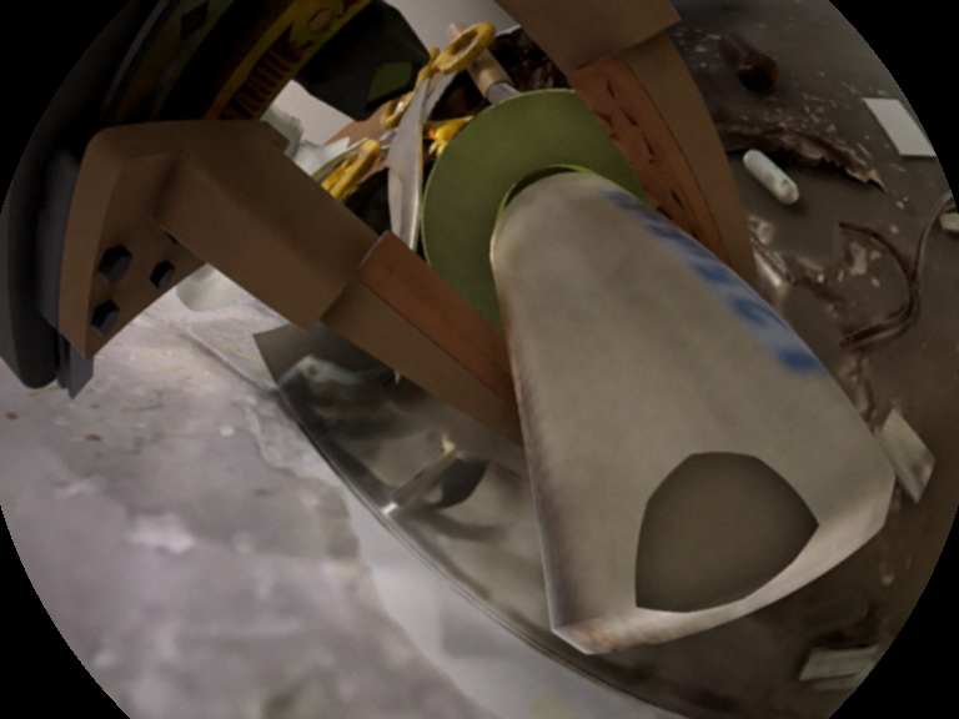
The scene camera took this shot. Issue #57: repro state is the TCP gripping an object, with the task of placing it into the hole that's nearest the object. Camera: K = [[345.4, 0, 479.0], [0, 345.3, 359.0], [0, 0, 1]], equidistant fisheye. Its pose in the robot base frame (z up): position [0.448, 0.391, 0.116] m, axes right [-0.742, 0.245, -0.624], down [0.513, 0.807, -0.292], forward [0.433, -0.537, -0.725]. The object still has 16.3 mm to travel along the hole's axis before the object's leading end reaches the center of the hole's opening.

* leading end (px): (571, 249)
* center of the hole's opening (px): (564, 233)
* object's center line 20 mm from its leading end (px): (606, 310)
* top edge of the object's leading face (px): (581, 170)
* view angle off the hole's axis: 11°
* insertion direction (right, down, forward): [0.14, -0.51, 0.85]
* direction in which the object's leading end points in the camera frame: [-0.03, -0.67, 0.74]
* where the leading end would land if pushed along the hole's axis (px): (563, 234)
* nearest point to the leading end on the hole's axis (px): (573, 248)
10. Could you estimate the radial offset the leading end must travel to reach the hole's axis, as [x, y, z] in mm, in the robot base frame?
[-0.4, 0.0, 0.0]
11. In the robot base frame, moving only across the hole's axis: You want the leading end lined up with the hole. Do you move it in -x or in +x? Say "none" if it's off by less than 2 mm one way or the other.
none
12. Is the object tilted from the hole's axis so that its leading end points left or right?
left
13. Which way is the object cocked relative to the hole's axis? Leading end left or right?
left
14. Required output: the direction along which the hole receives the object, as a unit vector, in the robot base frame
[0.00, -0.83, -0.55]
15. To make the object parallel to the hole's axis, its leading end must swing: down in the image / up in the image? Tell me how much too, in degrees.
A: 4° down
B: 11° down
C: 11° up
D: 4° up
B
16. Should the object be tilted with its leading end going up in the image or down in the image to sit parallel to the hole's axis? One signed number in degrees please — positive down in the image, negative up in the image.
11
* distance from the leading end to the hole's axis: 0.4 mm
